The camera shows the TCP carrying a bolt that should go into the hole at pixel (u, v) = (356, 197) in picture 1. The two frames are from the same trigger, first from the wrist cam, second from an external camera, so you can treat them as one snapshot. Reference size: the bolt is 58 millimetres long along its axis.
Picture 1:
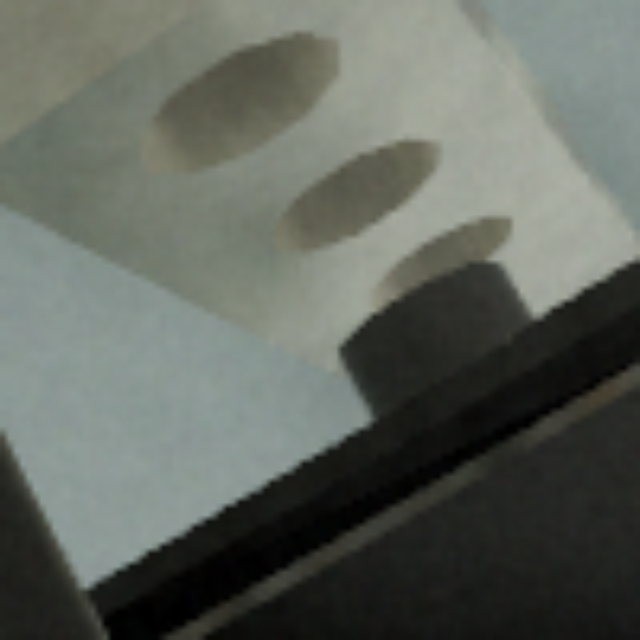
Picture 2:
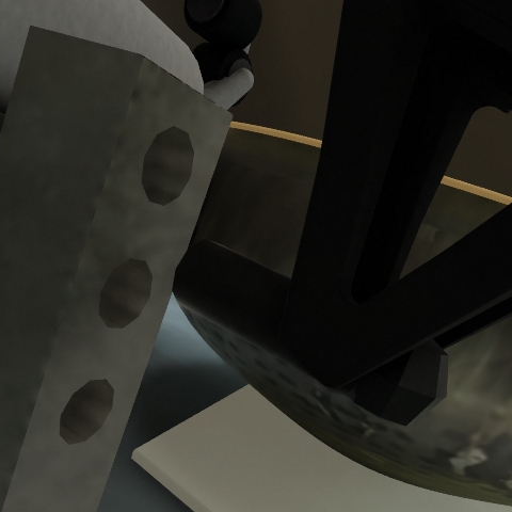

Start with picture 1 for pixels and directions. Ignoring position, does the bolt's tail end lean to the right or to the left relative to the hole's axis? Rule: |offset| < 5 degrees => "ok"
ok

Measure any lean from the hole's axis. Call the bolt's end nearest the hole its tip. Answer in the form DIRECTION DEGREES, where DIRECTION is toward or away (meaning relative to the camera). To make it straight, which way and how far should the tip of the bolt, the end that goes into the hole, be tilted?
away 3

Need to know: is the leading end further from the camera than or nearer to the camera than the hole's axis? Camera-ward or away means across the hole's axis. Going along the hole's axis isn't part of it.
Nearer

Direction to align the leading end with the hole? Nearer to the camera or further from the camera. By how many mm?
11.1 mm further
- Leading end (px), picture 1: (418, 312)
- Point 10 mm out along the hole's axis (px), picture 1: (411, 288)
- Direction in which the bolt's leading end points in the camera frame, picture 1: [-0.51, -0.82, 0.28]
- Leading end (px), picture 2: (196, 272)
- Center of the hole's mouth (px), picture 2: (126, 294)
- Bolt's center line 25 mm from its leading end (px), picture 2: (289, 320)
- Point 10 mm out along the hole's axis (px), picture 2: (159, 310)
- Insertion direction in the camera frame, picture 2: [-0.81, -0.39, 0.43]
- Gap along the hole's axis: 15.6 mm
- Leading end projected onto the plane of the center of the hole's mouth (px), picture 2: (144, 249)
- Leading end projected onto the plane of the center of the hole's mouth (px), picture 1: (328, 161)
